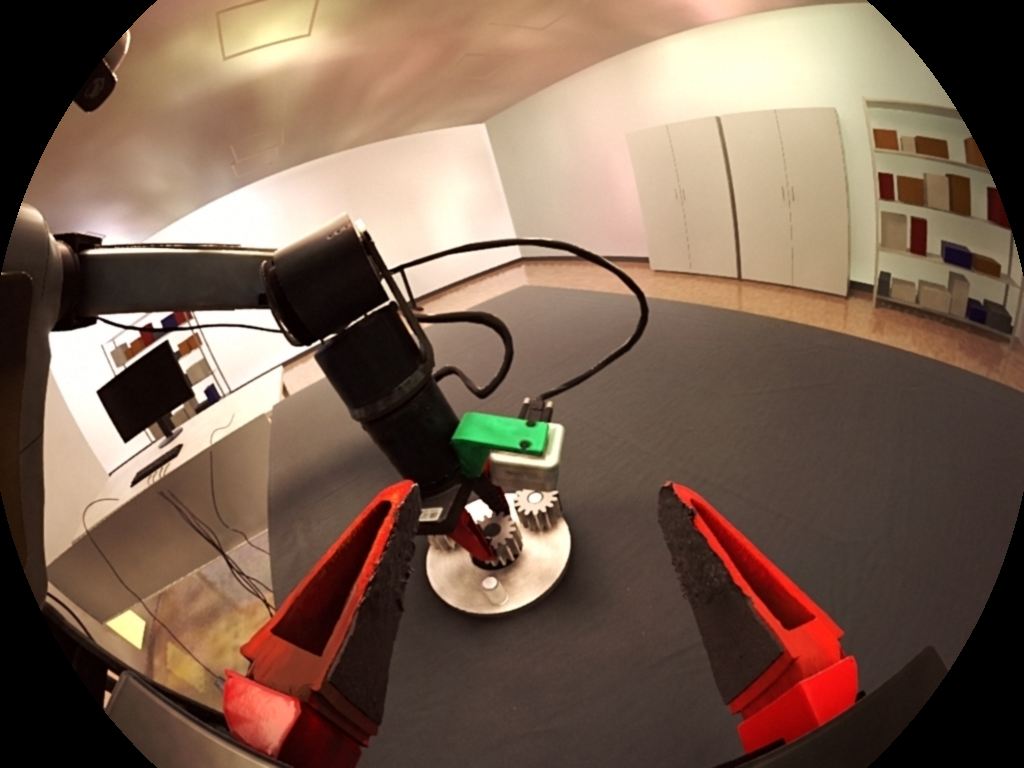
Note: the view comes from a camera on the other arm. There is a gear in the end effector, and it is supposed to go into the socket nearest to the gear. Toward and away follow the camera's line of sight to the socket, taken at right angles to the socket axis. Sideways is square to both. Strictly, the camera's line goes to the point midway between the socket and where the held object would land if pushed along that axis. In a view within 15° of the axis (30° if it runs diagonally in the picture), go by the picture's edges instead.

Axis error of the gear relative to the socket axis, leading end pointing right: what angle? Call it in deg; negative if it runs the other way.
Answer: 1
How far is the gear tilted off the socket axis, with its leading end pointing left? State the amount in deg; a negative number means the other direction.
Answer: -1
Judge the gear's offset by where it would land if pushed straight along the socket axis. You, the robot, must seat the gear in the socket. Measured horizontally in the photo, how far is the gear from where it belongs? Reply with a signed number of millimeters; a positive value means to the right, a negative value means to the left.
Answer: +4.5 mm
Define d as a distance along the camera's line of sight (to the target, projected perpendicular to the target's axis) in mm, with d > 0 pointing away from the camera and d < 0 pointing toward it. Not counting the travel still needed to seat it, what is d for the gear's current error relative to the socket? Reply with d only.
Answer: -7.9
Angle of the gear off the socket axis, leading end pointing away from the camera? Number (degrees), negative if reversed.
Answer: 1
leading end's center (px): [500, 546]
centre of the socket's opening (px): [495, 547]
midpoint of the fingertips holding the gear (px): [496, 538]
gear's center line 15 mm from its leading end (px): [495, 537]
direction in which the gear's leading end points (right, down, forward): [0.25, 0.84, 0.47]
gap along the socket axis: 7.8 mm
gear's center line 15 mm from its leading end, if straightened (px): [495, 536]
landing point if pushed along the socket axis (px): [502, 551]
